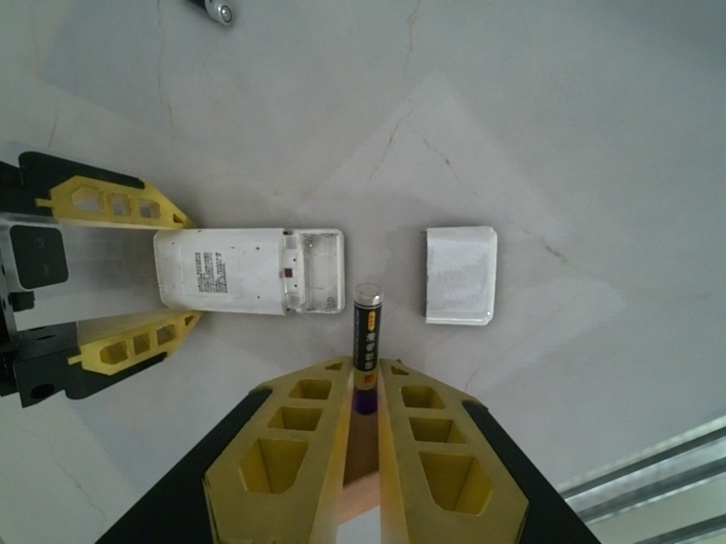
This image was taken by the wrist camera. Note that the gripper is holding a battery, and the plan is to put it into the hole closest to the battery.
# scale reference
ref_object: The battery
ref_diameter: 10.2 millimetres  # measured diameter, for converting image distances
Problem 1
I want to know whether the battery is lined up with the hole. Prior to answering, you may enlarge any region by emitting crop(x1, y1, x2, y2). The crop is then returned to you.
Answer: crop(280, 280, 460, 460)
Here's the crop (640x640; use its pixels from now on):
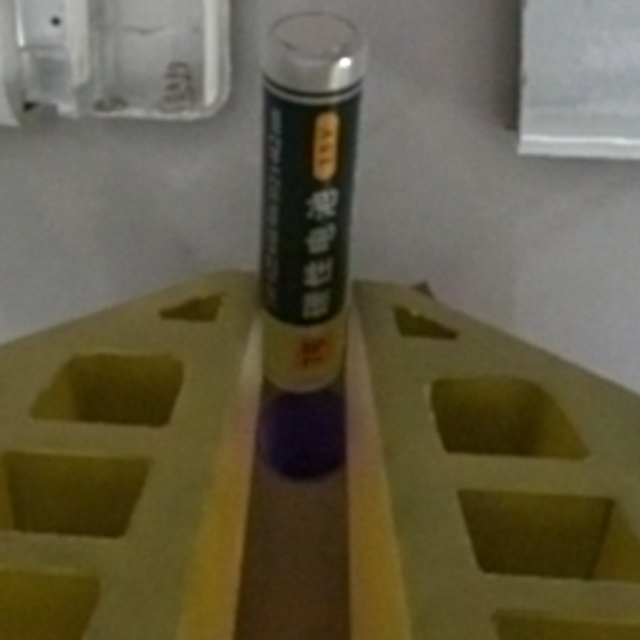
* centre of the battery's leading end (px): (299, 362)
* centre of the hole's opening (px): (306, 430)
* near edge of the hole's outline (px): (311, 479)
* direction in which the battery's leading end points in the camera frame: [-0.03, 0.92, 0.40]
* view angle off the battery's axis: 39.5°
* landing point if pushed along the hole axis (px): (309, 444)
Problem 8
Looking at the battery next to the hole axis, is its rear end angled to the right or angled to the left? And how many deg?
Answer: right, 6.7°
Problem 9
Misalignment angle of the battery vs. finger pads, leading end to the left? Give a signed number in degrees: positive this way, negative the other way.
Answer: 0.1
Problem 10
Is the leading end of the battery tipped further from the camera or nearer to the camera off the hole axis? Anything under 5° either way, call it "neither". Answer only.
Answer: neither
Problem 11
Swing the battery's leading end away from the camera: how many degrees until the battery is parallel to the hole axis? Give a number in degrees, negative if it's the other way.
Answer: 3.6
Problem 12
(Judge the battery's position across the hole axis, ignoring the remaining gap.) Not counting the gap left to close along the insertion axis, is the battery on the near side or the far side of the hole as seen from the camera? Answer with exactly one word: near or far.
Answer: near
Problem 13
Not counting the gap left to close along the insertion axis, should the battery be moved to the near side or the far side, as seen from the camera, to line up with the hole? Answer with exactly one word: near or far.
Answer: far
